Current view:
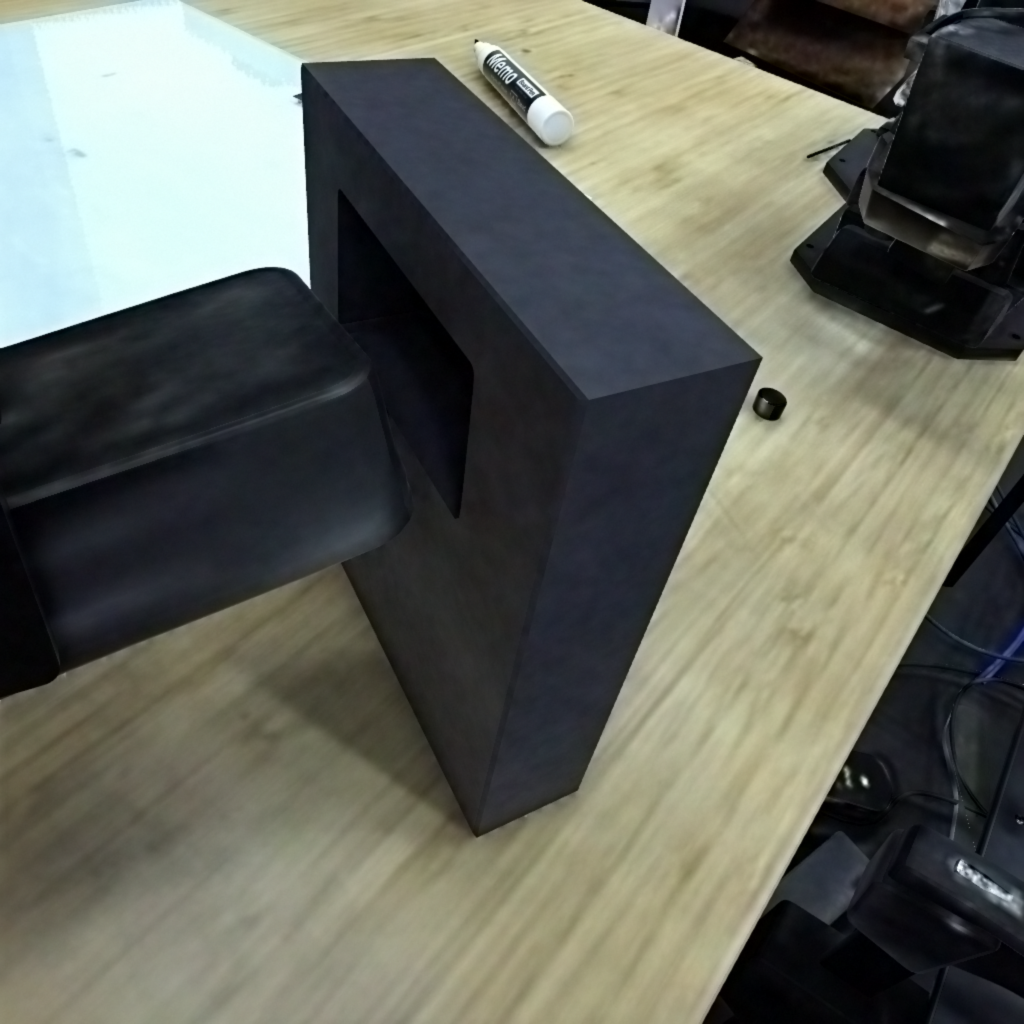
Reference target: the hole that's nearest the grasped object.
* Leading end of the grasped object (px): x=356, y=382
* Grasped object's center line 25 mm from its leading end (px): x=212, y=434
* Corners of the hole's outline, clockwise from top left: x=335, y=183, x=478, y=372, x=458, y=524, x=338, y=331
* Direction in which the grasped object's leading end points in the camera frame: [0.88, -0.38, 0.29]
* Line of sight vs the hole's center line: 71°
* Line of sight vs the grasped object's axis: 79°
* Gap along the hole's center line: 6.4 mm
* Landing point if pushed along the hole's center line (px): x=391, y=375
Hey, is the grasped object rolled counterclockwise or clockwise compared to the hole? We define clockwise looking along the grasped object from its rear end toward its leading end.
Counterclockwise
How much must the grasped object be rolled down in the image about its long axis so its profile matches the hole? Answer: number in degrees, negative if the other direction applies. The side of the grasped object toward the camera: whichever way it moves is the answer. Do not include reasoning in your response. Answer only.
12
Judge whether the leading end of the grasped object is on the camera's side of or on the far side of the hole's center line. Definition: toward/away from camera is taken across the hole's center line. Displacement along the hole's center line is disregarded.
Far side
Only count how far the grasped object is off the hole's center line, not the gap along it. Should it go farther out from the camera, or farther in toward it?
Farther in toward the camera, 4.7 mm.
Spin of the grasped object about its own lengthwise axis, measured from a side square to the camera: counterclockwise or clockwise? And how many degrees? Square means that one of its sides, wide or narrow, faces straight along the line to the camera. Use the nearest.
30° clockwise
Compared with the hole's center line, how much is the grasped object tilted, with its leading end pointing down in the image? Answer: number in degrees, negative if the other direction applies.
-8
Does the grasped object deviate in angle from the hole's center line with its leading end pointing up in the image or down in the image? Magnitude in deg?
8° up
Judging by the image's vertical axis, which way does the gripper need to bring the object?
Up
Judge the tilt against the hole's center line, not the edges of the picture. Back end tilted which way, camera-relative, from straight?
Away from the camera.
